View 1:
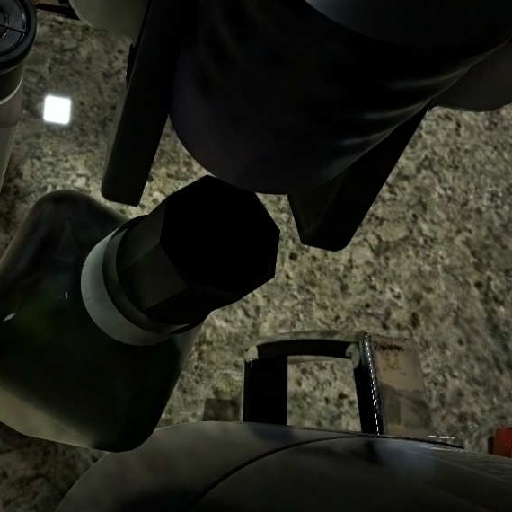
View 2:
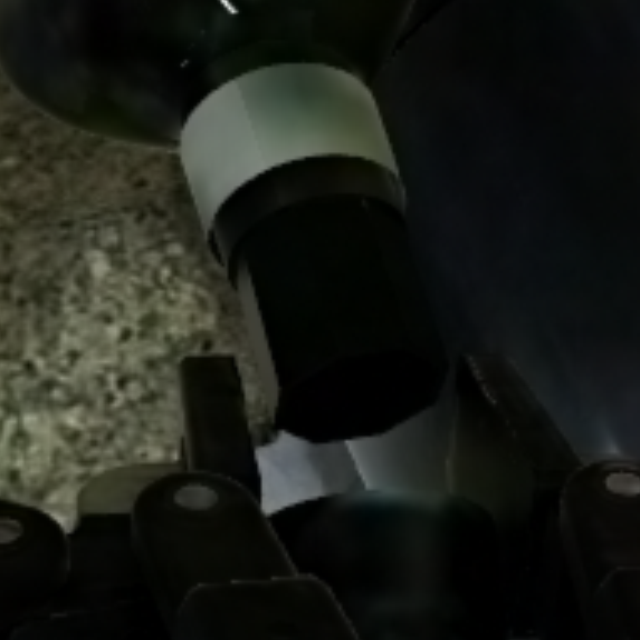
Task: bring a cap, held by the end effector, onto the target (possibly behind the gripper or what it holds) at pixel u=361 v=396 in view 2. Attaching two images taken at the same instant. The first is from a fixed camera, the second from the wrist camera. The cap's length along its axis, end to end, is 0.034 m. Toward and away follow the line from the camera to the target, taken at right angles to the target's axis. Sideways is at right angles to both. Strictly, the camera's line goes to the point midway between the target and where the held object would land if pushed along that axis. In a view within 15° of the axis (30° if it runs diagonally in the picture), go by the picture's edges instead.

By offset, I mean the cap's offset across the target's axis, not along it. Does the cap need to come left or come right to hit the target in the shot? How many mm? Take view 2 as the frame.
Right, 4.5 mm
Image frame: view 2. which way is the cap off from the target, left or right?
left
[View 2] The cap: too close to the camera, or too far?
Too close
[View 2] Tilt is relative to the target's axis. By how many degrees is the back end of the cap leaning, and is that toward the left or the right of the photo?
9°, toward the left.
